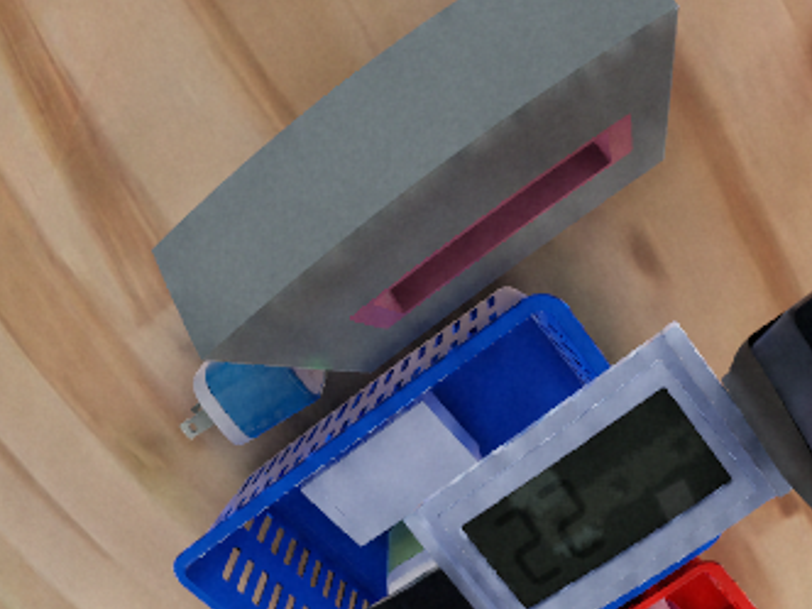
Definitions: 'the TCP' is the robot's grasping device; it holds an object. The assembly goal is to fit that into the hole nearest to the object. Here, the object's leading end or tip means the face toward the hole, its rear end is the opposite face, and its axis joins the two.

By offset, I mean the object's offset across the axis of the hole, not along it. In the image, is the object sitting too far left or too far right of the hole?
Left
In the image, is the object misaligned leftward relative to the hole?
Yes
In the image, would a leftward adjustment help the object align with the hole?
No
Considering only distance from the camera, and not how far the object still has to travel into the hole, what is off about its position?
It is too close to the camera
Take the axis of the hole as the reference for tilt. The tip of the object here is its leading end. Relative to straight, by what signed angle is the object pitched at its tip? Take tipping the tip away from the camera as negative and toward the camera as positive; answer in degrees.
+5°
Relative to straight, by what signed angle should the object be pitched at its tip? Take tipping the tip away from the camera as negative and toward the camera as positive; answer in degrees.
-5°
